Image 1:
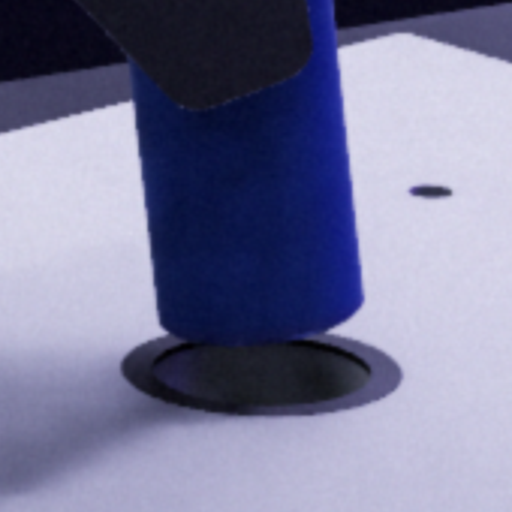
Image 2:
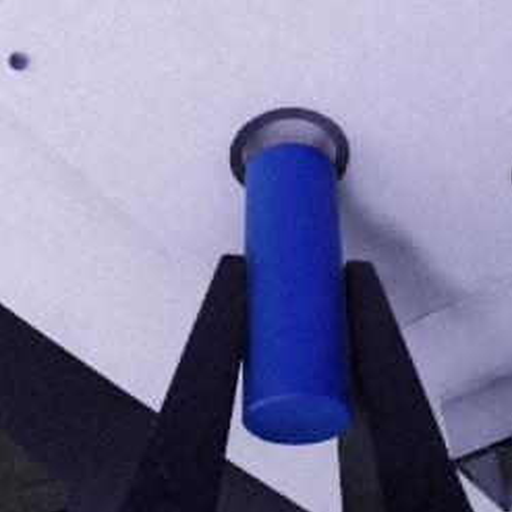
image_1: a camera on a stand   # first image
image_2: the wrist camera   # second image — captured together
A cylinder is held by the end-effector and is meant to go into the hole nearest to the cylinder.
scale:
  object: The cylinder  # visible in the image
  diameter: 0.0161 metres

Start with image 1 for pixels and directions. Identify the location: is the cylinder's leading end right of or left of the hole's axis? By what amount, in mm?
0.1 mm left
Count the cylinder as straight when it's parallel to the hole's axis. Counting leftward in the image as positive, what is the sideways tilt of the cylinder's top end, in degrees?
7.9°
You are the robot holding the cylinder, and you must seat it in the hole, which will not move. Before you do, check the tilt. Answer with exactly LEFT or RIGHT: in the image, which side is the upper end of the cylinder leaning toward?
LEFT
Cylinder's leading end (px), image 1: [262, 315]
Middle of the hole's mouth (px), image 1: [261, 369]
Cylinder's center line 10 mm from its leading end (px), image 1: [248, 192]
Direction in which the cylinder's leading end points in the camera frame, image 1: [0.10, 0.96, 0.27]
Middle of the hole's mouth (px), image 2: [289, 157]
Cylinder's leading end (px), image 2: [291, 173]
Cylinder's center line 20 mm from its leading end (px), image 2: [293, 262]
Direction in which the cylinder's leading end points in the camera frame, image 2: [-0.02, -0.82, 0.58]
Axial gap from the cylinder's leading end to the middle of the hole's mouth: 4.5 mm
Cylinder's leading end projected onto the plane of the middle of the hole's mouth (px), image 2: [289, 158]
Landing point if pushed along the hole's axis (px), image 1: [260, 369]
